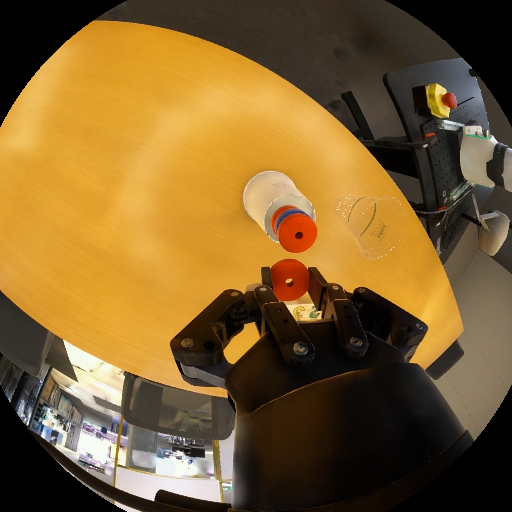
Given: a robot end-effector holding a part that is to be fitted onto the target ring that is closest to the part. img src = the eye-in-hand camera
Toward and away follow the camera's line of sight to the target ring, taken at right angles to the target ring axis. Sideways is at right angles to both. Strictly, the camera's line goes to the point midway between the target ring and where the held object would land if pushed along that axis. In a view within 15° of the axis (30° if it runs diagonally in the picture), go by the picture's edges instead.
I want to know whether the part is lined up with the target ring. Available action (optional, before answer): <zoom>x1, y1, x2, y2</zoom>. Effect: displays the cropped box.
<zoom>220, 170, 380, 330</zoom>
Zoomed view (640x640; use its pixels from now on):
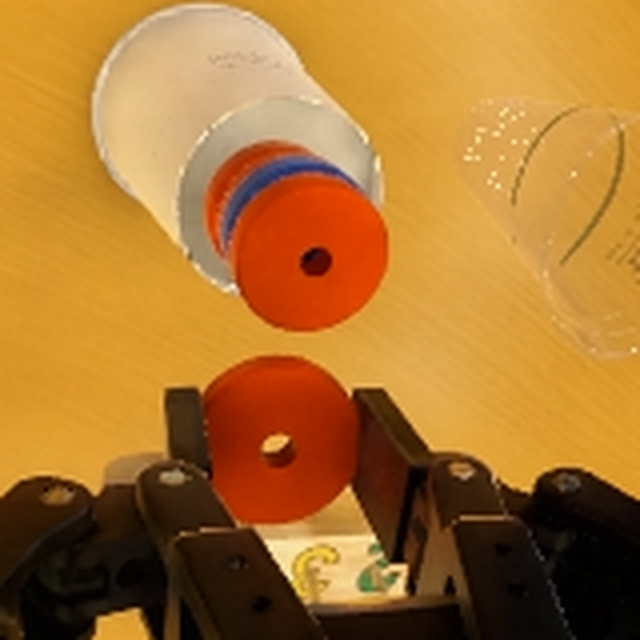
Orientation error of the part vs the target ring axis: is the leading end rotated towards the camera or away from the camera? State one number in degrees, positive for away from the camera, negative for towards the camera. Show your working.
Leading end at [271, 432]
10 mm back along its center line: [278, 452]
If it were straight, that would be at [283, 460]
The difference has a component of 8.1 px towards the camera
At about 3.59 px/mm, that's 8.1 / 3.59 = 2.3 mm
Its tail end leans asin(2.3 / 10) = 13° that way, so its leading end points away from the camera
=> 13
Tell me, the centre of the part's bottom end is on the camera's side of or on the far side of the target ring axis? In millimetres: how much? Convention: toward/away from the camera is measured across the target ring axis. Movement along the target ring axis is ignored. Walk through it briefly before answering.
Leading end at [271, 432], target ring at [316, 262]
Gap along the axis ≈ 20.6 mm
Pushed straight on, it lands at [249, 383]
Its miss has a component of 69.1 px away from the camera
Scale that way ≈ 3.6 px/mm
Offset = 69.1 / 3.6 = 19.2 mm
=> 19.2 mm to the far side
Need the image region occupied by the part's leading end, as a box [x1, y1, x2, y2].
[186, 352, 352, 506]
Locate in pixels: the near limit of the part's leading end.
[229, 365]
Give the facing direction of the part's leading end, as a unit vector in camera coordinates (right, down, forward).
[-0.02, -0.31, 0.95]
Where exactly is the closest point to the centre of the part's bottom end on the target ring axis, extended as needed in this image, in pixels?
[348, 303]
